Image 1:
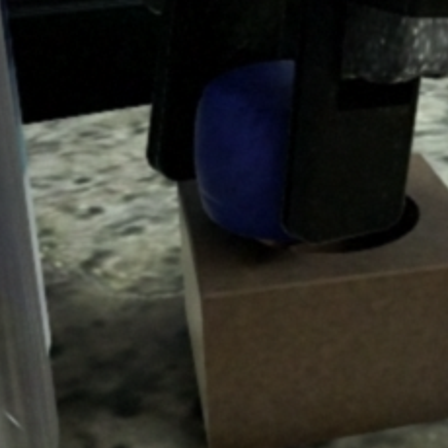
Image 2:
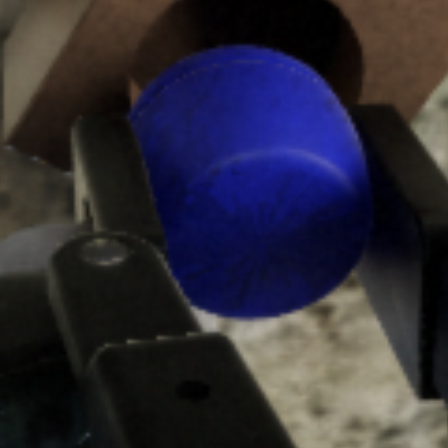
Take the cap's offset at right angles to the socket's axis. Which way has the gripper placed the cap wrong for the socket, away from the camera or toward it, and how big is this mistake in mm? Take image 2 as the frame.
Away from the camera, 6 mm.
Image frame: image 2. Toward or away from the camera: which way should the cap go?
Toward the camera
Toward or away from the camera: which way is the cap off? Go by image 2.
Away from the camera
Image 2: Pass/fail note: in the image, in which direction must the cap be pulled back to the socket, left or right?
Right
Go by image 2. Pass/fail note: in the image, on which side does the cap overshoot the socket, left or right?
Left
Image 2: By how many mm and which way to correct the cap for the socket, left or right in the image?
4 mm right
